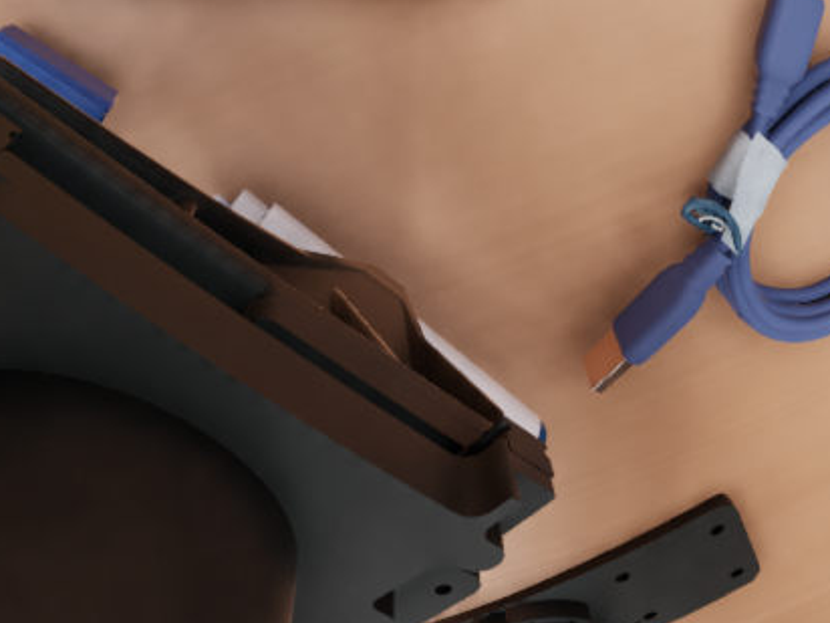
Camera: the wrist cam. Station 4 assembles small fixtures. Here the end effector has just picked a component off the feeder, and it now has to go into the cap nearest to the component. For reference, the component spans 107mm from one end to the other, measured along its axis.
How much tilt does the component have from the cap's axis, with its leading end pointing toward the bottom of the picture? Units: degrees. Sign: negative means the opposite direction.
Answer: -6

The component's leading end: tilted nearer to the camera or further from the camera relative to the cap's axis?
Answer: further

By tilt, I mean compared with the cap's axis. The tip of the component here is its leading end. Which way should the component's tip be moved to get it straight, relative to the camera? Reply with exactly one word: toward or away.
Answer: toward
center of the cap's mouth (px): x=99, y=123
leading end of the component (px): x=210, y=197
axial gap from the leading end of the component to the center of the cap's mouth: 31.9 mm
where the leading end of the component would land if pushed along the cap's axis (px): x=99, y=123
